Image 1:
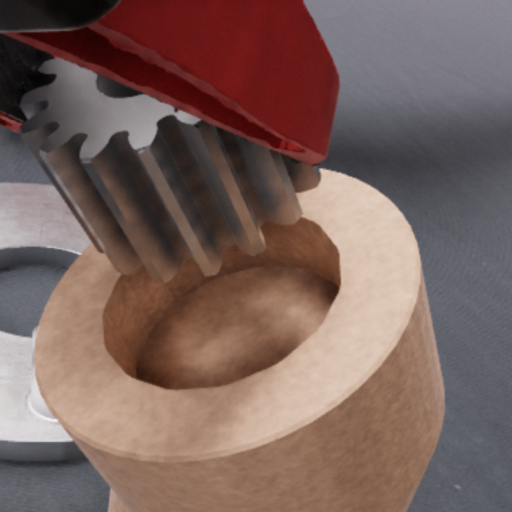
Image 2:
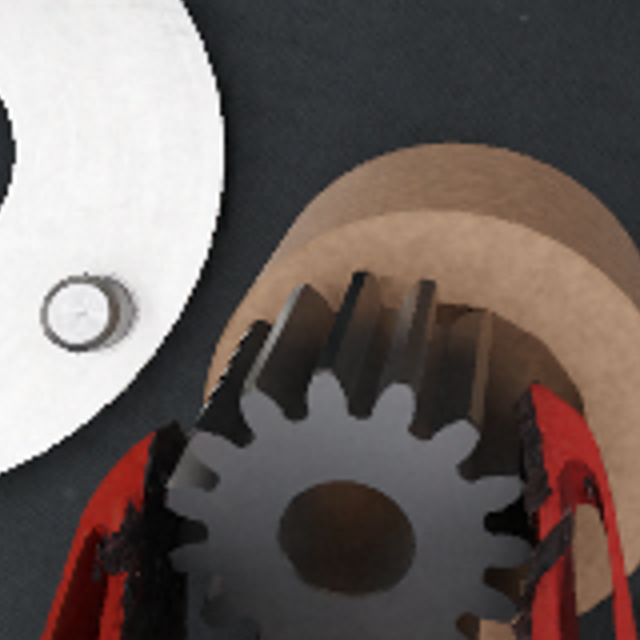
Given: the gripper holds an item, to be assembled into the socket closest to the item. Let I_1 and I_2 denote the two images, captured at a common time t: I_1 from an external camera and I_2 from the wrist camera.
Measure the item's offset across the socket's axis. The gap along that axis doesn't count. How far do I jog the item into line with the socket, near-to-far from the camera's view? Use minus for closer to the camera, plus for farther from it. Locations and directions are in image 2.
+9.0 mm

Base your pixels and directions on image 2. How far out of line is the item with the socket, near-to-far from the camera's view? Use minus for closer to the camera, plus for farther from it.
-9.0 mm

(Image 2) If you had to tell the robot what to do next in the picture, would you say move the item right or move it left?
I'd say move it right.

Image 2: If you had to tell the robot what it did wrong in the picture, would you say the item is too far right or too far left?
I'd say it's too far left.

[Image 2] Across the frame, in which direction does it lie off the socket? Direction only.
left

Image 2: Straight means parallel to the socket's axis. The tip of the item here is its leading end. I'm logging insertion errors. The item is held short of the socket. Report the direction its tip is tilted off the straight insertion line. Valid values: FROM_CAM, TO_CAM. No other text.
TO_CAM

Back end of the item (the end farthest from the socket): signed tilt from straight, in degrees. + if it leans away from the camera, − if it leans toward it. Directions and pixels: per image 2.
3°
